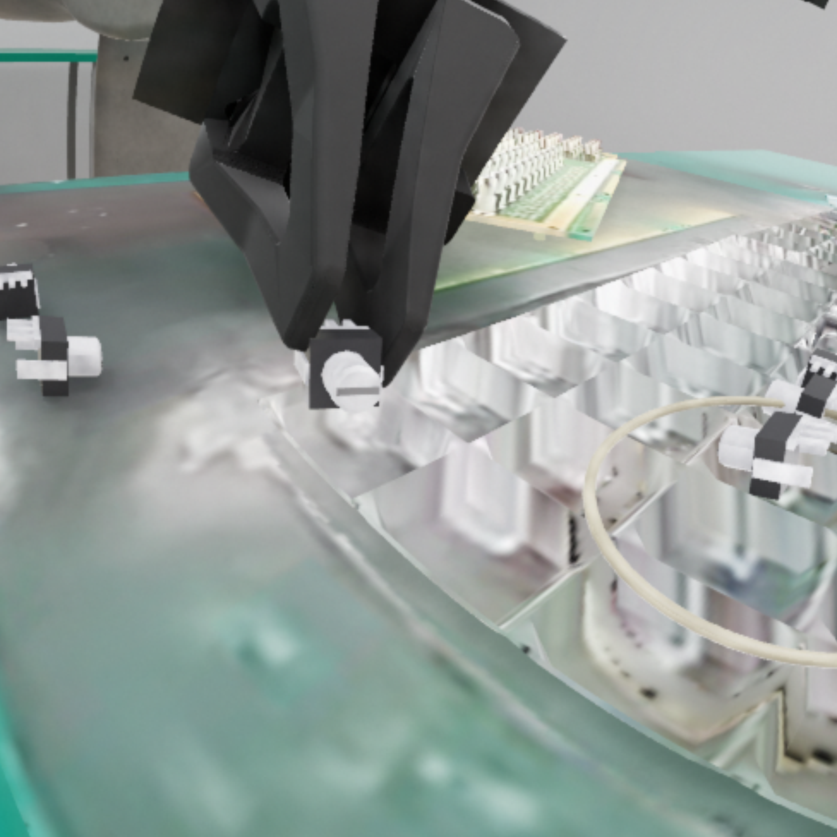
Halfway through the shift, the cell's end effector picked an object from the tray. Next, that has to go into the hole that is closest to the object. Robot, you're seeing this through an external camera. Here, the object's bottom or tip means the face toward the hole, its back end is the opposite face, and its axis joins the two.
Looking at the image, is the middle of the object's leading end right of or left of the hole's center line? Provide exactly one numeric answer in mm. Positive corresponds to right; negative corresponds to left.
-2.5
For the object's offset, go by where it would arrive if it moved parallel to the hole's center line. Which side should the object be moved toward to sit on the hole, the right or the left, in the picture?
right
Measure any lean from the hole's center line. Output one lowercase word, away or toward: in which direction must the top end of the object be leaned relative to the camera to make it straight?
toward
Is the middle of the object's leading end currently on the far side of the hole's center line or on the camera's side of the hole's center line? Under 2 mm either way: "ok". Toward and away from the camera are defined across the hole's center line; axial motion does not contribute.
ok
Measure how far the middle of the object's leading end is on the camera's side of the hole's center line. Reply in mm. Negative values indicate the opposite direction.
-1.5
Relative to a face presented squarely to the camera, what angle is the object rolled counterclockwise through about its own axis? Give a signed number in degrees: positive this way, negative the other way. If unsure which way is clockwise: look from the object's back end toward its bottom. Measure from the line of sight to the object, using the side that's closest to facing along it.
14.6
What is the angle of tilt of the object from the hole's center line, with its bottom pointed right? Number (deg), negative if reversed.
-0.8
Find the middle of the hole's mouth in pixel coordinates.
x=358, y=424
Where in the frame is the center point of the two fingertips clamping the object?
x=354, y=340
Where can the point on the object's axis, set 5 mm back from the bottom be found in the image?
x=341, y=367
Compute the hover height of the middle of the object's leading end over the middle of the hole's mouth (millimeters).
2.7 mm
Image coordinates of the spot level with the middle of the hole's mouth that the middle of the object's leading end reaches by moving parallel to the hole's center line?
x=340, y=417
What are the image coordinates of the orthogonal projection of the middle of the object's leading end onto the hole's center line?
x=358, y=408
